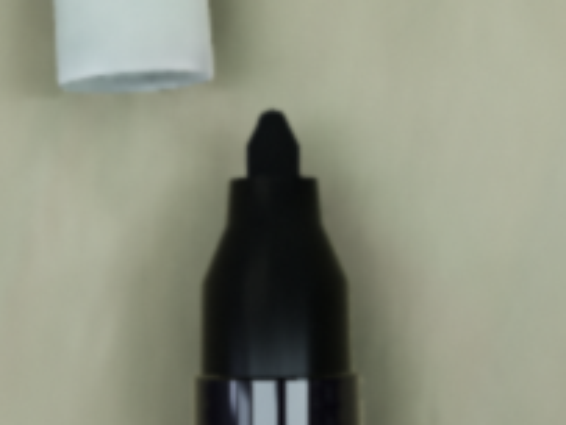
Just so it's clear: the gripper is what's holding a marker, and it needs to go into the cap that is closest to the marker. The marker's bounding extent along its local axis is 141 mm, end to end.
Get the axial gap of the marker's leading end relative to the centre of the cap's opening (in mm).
4 mm

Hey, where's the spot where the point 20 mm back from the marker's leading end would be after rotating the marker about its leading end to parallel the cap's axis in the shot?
[289, 334]

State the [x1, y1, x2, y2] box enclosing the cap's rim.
[60, 70, 211, 92]

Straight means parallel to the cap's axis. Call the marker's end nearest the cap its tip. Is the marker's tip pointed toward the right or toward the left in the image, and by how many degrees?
Toward the right, 3.6°

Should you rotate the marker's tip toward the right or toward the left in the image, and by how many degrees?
Toward the left, 3.6°

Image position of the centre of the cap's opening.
[136, 82]

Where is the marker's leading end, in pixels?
[272, 108]

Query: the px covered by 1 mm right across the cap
10.8

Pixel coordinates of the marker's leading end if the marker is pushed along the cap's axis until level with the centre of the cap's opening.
[268, 67]

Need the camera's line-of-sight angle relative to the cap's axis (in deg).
82.4°
